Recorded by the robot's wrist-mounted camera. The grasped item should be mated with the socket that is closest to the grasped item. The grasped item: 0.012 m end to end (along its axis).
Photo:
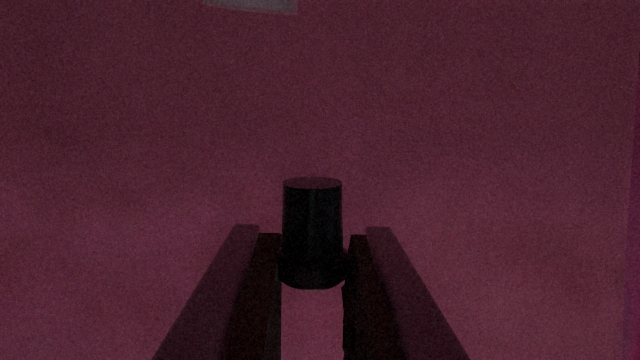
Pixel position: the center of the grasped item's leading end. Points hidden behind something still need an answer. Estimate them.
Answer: (312, 182)

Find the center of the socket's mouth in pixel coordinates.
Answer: (250, 9)

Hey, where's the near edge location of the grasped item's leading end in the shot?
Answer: (313, 189)

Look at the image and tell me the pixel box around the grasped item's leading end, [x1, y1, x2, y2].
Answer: [282, 176, 342, 189]

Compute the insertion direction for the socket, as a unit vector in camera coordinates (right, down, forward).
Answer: [0.10, -0.97, -0.22]

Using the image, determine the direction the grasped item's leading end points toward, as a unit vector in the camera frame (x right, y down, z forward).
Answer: [0.00, -0.98, -0.20]

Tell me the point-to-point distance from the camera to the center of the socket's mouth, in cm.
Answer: 6.2 cm

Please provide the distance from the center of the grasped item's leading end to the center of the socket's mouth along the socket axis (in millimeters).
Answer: 18

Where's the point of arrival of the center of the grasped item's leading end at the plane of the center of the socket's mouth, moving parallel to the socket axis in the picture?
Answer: (328, 19)

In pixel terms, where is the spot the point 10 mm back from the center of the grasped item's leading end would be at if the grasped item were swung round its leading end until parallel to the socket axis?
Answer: (304, 263)

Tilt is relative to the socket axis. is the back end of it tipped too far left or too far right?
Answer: right

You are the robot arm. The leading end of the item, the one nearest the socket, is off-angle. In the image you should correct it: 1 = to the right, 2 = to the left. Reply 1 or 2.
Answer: 1

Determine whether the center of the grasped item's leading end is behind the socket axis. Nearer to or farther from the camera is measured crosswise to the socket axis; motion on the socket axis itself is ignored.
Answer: yes

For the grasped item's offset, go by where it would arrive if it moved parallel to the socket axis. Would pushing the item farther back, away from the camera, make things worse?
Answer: Yes
